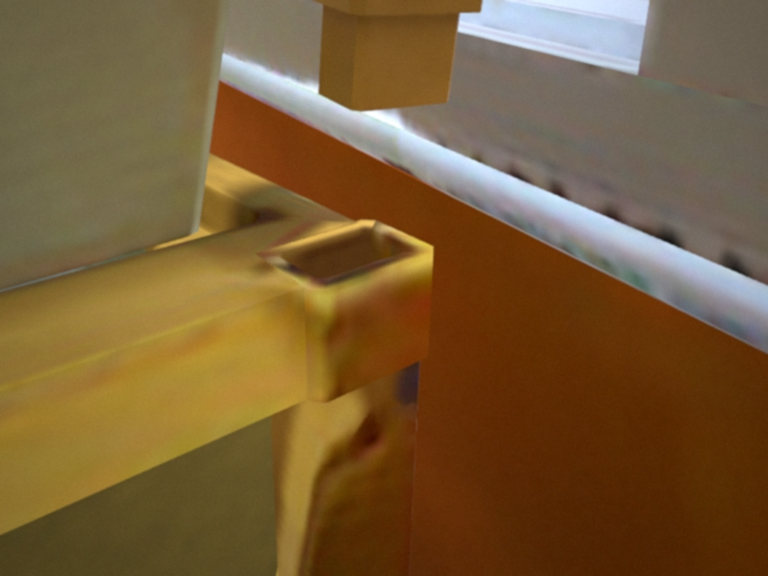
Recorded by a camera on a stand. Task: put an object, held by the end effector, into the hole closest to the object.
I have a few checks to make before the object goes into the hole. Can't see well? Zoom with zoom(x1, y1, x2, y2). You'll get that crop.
zoom(140, 0, 570, 430)
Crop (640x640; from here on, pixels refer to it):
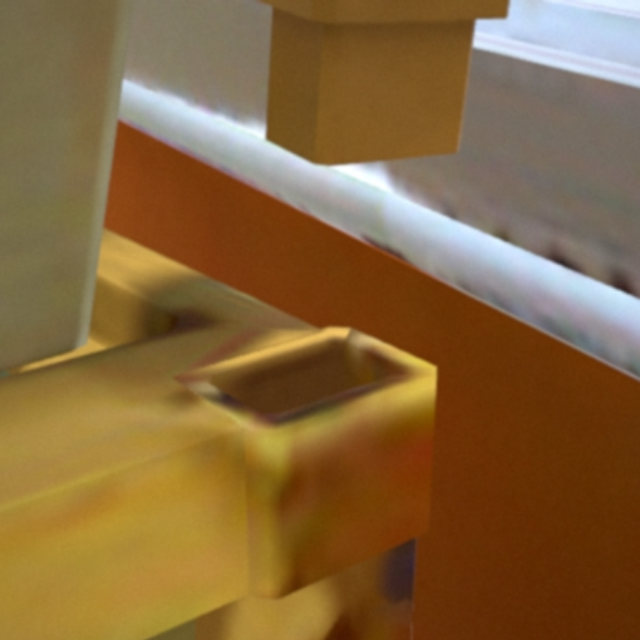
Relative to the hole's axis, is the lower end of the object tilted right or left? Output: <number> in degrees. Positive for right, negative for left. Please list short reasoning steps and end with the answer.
Lower end at (363, 144)
10 mm back along its center line: (370, 75)
If it were straight, that would be at (365, 74)
The difference has a component of 5.1 px right
At about 6.99 px/mm, that's 5.1 / 6.99 = 0.7 mm
Its tail end leans asin(0.7 / 10) = 4° that way, so its lower end points left
So: -4
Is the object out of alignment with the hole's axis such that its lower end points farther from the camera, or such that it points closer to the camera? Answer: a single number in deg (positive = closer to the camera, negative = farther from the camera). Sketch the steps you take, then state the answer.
If it were straight, the object would be seen about 77° from end-on
It's seen about 75° from end-on
Its tail end leans 77 - 75 = 2° closer to the camera, so its lower end points farther from the camera
So: -2
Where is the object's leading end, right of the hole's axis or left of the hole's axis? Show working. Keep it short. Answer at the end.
Lower end at (363, 144), hole at (305, 374)
Gap along the axis ≈ 33.9 mm
Pushed straight in, it lands at (359, 357)
Its miss has a component of 53.7 px right
Scale that way ≈ 6.38 px/mm
Offset = 53.7 / 6.38 = 8.4 mm
So: right
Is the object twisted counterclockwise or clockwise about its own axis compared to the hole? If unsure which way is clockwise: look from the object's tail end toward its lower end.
clockwise
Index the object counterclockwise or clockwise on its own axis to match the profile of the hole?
counterclockwise
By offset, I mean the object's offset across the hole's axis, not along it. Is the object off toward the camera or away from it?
away
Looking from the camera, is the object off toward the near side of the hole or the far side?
Far side
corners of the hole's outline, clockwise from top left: (200, 379), (337, 337), (408, 370), (267, 418)
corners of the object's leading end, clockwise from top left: (259, 136), (401, 124), (465, 152), (319, 167)
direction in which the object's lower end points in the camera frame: [-0.09, 0.88, 0.47]
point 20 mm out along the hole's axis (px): (305, 250)
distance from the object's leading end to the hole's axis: 11.0 mm
